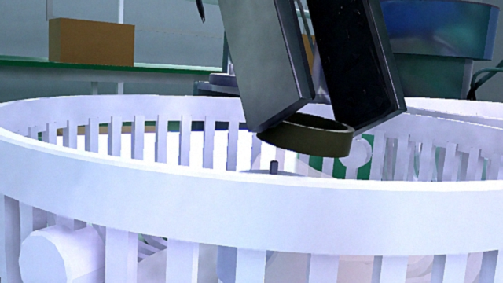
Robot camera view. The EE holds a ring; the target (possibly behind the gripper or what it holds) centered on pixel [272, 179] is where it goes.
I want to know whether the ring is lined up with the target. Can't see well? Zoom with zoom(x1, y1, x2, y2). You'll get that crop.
zoom(170, 40, 410, 280)
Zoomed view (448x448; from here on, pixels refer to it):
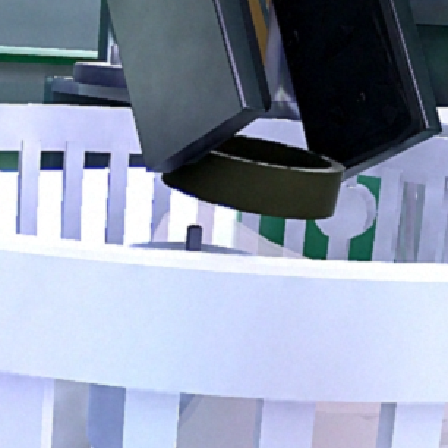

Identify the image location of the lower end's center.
(247, 193)

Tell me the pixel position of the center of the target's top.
(191, 260)

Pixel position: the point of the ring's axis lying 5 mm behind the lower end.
(253, 164)

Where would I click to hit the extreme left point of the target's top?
(101, 253)

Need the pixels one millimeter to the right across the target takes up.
6.2

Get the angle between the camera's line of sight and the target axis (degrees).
77.0°

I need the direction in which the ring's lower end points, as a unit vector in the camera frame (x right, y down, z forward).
[-0.18, 0.96, 0.20]

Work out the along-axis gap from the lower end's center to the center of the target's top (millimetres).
11 mm

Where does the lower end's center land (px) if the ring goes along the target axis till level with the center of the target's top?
(241, 259)

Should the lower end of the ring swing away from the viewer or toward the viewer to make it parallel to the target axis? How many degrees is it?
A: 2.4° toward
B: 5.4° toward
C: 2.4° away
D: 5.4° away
A

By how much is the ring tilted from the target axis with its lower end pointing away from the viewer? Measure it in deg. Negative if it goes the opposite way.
2.4

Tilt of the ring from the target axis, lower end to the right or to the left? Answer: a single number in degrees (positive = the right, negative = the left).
-6.9

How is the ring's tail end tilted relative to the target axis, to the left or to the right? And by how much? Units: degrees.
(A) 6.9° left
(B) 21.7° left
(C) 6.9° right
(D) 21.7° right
C

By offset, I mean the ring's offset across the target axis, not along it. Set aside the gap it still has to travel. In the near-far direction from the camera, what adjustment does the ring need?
Move it nearer the camera.

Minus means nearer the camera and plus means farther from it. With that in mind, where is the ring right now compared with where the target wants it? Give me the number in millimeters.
+4 mm

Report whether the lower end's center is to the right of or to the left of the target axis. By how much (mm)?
Right, 8 mm

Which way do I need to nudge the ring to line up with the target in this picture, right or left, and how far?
Left, 8 mm
